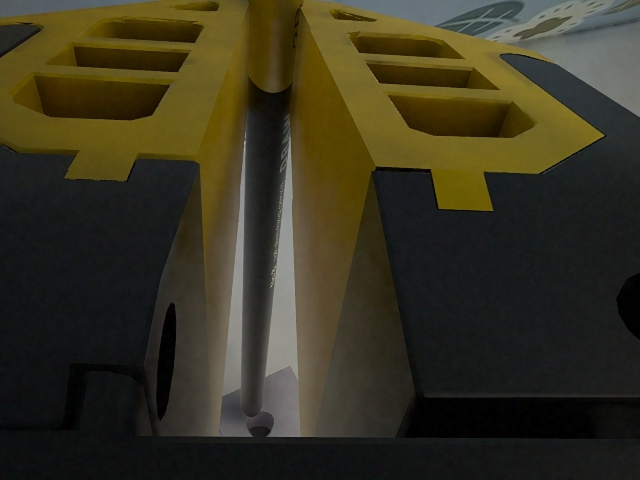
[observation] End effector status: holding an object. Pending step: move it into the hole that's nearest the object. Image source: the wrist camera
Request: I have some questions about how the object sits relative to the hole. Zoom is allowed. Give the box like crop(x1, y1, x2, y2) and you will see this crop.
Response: crop(200, 370, 300, 470)
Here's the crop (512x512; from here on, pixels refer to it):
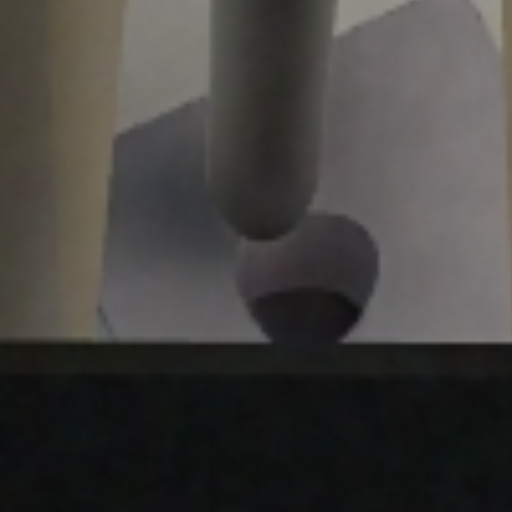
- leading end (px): [263, 183]
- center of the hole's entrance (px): [306, 277]
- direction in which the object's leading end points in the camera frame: [-0.10, 0.53, 0.84]
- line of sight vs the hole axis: 16.9 degrees
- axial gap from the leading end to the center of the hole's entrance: 5 mm
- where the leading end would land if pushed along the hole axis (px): [262, 207]
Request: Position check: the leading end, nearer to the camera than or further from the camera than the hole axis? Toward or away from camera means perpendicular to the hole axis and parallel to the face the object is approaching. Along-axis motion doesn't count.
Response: further
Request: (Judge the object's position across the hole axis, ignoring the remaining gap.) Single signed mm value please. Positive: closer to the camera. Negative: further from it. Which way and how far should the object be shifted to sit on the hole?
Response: 4
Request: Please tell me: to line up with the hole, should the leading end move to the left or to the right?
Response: right
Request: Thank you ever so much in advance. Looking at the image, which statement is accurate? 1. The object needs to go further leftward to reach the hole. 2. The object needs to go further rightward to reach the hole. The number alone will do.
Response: 2
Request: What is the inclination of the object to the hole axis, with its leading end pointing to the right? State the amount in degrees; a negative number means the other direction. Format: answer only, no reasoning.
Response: -0.4
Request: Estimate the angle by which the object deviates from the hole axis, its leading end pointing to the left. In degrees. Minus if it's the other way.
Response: +0.4
